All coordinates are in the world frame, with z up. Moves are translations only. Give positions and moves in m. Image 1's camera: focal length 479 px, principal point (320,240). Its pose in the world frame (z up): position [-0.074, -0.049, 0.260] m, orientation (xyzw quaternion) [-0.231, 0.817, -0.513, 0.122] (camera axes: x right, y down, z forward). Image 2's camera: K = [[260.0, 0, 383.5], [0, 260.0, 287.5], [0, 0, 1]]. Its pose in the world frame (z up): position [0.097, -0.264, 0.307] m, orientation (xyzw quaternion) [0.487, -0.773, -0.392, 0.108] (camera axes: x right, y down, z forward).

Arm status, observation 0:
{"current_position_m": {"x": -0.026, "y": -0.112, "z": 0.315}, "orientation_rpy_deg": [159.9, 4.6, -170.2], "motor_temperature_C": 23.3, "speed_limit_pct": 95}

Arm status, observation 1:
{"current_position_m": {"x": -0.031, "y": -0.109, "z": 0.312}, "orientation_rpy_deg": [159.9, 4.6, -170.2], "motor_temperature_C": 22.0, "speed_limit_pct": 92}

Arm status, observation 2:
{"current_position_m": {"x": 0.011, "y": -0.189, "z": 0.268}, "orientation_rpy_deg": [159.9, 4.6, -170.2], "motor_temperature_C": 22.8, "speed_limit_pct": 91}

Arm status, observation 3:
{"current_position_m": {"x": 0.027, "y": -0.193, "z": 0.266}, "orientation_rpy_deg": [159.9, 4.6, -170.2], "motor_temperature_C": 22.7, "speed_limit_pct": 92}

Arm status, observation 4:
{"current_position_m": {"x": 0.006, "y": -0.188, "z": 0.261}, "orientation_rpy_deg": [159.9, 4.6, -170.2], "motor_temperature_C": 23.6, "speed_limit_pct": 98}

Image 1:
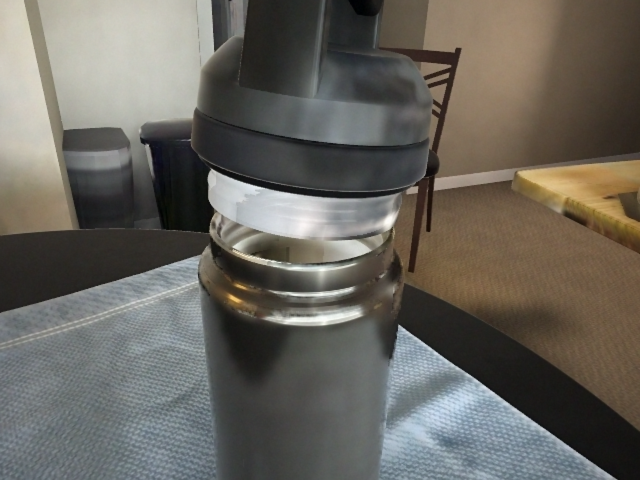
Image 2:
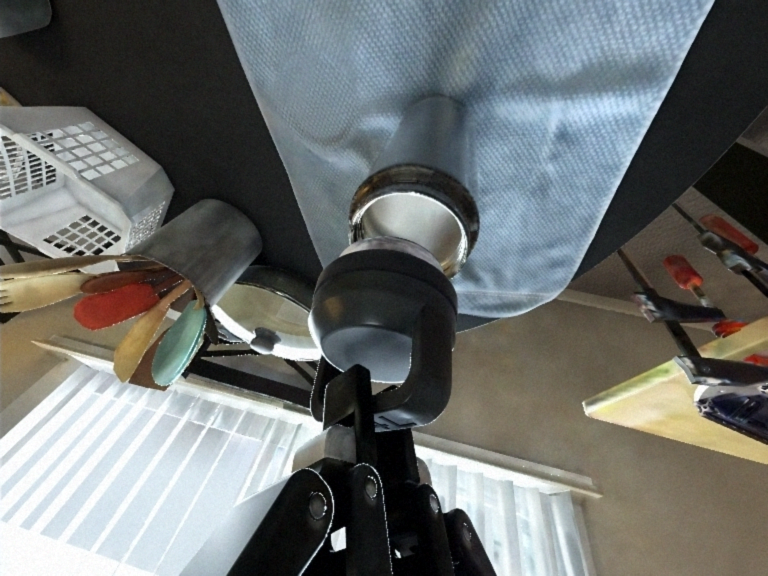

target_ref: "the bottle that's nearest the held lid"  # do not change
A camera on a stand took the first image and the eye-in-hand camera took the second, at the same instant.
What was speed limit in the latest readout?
98%
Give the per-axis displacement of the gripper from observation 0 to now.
{"x": 0.032, "y": -0.076, "z": -0.054}
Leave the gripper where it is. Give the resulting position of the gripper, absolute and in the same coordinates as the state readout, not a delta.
{"x": 0.006, "y": -0.188, "z": 0.261}
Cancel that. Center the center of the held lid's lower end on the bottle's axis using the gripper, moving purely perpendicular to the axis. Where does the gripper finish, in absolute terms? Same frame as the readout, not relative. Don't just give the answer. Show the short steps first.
Now at {"x": 0.006, "y": -0.188, "z": 0.261}
Move by {"x": 0.009, "y": -0.014, "z": 0.000}
x: 0.006 + 0.009 = 0.015
y: -0.188 - 0.014 = -0.202
z: 0.261 + 0.000 = 0.261
Answer: {"x": 0.015, "y": -0.202, "z": 0.261}
